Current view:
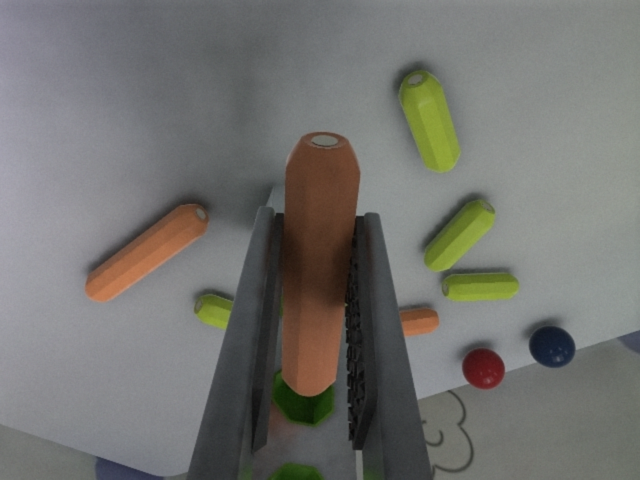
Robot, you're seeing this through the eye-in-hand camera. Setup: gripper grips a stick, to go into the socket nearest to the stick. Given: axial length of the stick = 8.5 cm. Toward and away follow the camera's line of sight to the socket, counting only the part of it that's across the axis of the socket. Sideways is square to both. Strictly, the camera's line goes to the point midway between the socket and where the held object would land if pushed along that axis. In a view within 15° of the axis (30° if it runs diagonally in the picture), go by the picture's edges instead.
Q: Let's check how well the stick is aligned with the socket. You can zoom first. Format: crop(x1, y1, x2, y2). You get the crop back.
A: crop(210, 230, 460, 480)
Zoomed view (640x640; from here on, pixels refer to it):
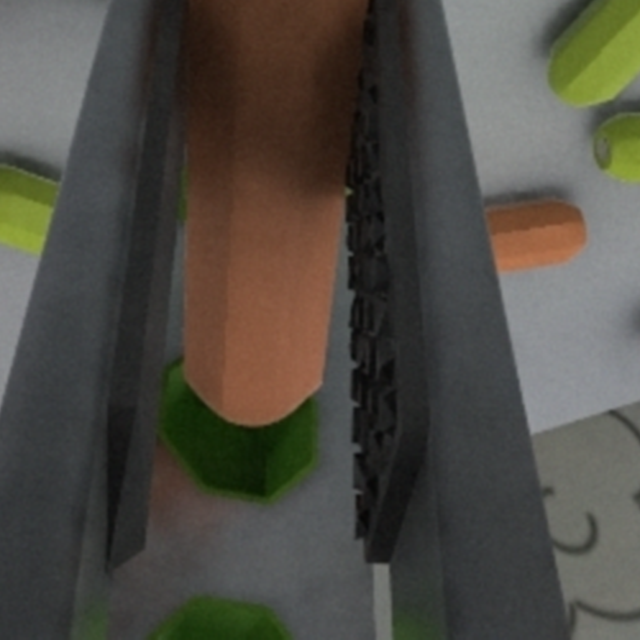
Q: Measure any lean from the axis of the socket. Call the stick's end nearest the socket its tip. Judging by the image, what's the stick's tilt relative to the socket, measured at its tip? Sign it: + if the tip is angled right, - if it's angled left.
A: 19.8°
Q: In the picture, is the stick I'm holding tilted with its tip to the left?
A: No
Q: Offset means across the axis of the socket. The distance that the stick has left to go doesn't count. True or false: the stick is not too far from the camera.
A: False
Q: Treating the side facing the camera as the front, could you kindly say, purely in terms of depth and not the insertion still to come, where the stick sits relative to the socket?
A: Behind it
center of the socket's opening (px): (240, 416)
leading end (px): (251, 390)
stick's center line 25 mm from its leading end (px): (260, 252)
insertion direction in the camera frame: [-0.36, 0.67, 0.64]
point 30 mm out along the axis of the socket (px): (329, 295)
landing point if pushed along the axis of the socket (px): (240, 405)
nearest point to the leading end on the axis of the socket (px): (251, 401)
